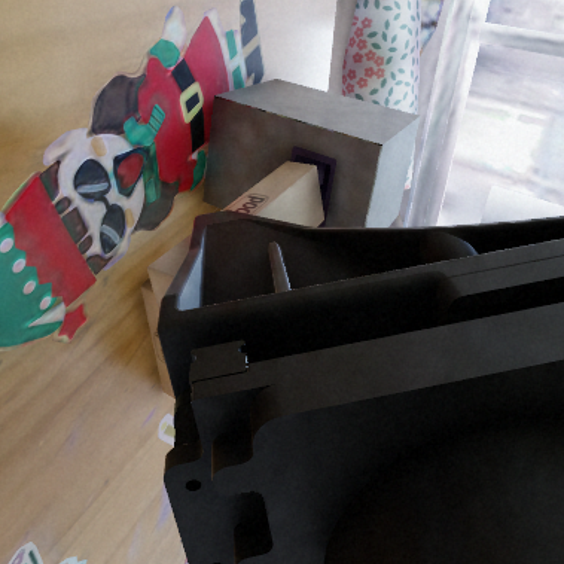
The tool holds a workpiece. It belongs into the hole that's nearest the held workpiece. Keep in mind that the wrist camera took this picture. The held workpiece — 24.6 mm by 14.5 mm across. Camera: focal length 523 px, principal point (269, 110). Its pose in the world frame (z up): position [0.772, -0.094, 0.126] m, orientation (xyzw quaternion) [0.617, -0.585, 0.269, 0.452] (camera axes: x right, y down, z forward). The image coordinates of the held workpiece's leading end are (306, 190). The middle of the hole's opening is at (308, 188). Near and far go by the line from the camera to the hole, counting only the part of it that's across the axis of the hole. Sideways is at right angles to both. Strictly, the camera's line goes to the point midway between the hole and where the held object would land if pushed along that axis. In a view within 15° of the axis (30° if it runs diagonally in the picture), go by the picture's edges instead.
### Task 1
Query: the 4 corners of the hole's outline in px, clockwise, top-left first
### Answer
(296, 153), (331, 165), (320, 223), (287, 210)
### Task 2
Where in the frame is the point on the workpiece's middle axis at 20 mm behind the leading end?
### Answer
(277, 214)
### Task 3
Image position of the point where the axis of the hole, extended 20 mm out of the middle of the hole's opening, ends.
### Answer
(285, 204)
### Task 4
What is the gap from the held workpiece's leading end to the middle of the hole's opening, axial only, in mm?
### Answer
5.3 mm
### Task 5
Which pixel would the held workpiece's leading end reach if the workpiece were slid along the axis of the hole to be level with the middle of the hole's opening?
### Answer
(311, 185)
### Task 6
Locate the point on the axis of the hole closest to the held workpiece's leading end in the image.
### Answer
(302, 192)
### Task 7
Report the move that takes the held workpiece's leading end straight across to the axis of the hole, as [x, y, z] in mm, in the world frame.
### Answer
[-1.6, -0.2, -1.2]
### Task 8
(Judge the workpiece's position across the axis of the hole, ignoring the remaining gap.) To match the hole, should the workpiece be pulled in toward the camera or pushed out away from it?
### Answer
Pushed out
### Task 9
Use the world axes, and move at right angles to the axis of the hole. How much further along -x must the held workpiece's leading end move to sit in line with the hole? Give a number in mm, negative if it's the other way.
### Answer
+1.6
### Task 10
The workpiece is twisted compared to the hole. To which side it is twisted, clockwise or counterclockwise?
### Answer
Counterclockwise
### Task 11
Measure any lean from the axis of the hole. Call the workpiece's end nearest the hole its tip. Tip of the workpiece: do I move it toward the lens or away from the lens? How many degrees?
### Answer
Away from the lens, 12°
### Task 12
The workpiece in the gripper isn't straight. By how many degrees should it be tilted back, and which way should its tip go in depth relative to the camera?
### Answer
12°, tip away from the camera
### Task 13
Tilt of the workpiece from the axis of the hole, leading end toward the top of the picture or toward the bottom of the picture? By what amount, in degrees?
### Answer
Up, 4 deg
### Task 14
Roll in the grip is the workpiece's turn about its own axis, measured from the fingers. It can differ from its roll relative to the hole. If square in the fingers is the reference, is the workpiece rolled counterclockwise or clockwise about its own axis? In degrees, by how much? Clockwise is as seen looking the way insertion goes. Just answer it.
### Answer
Counterclockwise, 1 deg
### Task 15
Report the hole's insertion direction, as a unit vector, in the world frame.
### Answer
[0.09, -1.00, 0.00]
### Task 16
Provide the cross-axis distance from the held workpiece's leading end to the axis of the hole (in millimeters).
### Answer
2.0 mm
